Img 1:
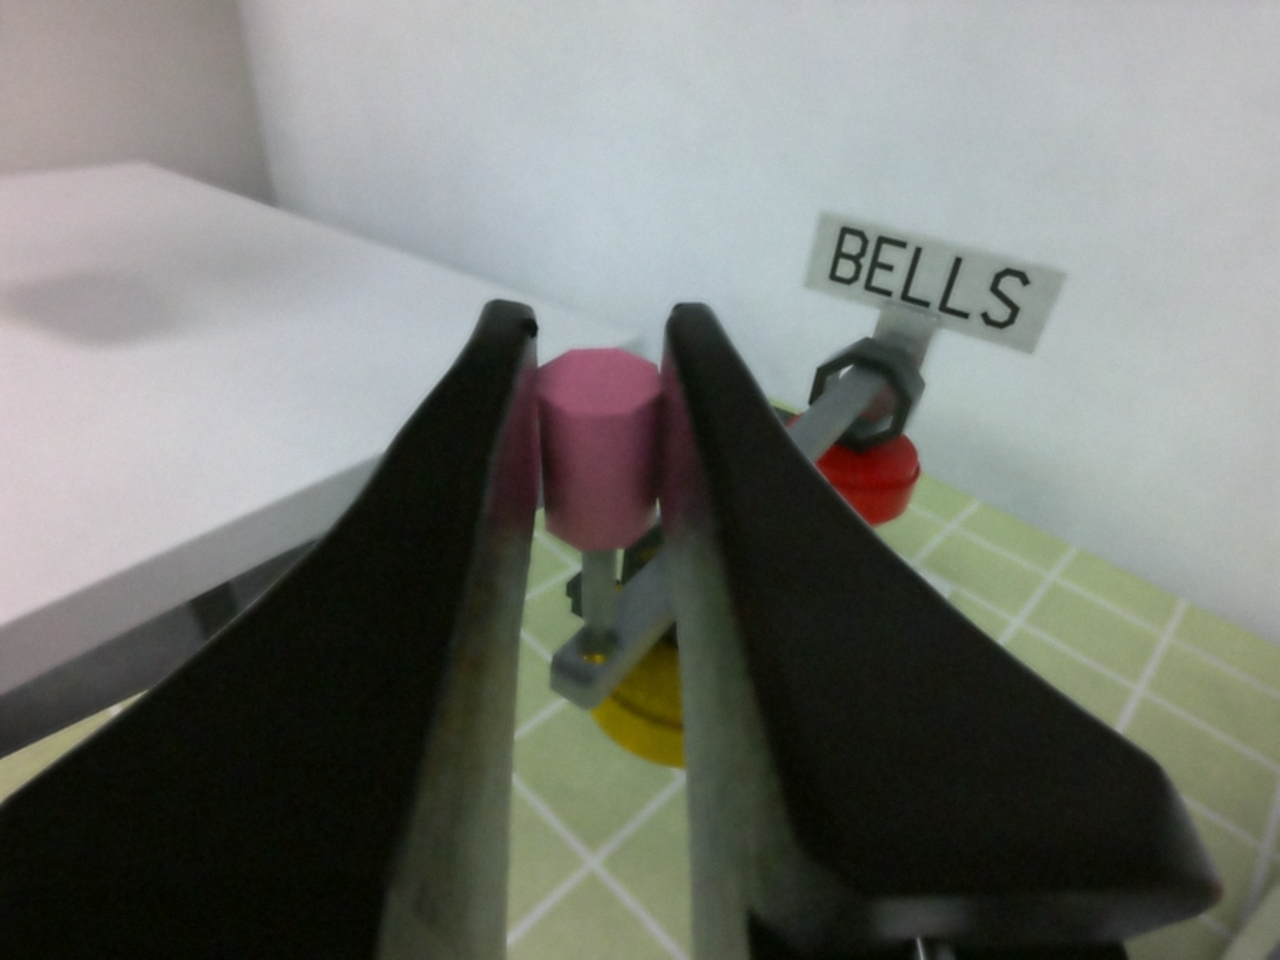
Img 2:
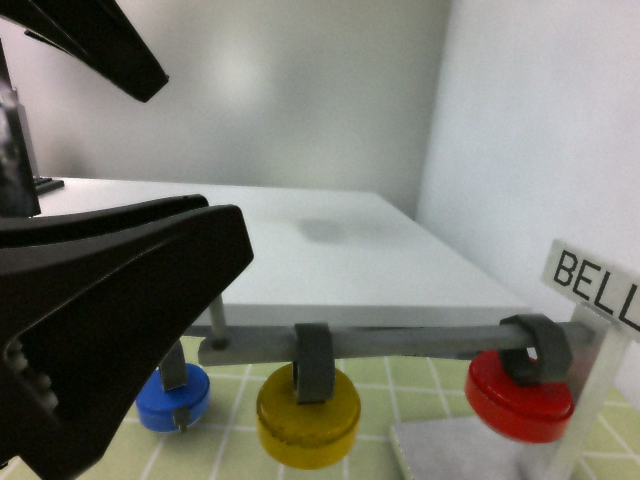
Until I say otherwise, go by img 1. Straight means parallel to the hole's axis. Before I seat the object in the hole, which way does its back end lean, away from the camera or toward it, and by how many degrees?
Toward the camera, by 4 degrees.
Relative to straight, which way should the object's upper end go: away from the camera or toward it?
Its upper end should go away from the camera.
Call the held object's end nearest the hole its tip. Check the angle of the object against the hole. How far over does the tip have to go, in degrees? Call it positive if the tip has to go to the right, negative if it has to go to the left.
-3°
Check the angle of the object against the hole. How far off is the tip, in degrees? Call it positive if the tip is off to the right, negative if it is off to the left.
+3°
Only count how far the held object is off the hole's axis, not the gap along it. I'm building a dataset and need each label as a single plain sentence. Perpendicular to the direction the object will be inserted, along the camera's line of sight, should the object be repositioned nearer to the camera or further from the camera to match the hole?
It should be repositioned nearer to the camera.
